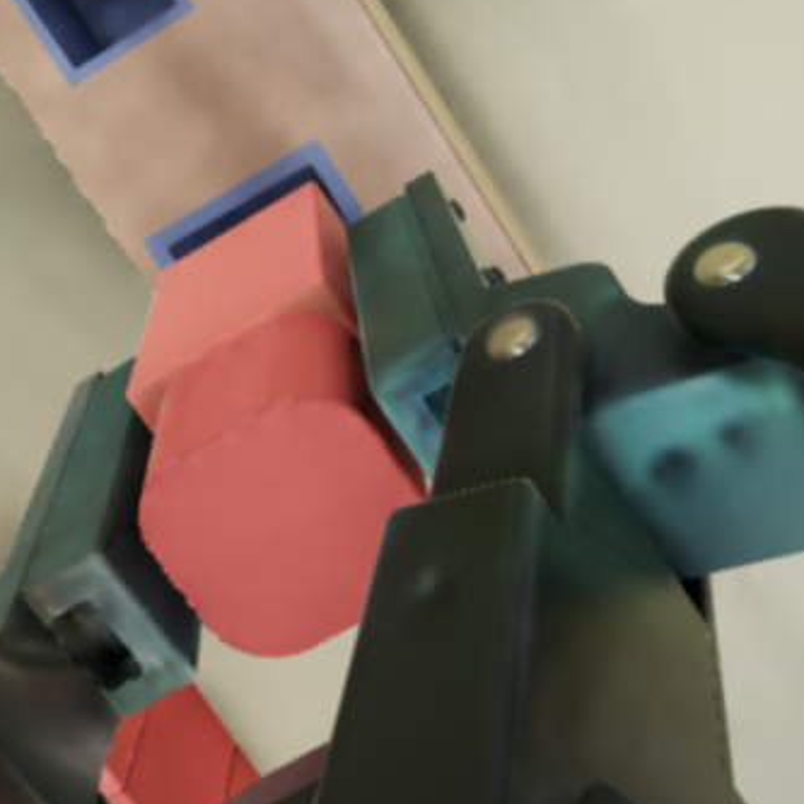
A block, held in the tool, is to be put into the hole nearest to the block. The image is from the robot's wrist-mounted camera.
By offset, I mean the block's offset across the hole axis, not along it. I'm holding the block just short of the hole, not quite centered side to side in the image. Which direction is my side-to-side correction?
Leftward.
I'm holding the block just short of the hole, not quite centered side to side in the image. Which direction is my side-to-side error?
Rightward.
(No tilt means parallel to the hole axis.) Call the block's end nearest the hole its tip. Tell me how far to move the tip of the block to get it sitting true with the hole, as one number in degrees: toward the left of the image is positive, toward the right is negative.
-7°
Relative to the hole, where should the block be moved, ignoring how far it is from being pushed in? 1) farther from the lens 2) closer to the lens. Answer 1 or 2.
1
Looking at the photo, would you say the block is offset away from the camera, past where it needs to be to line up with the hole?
No
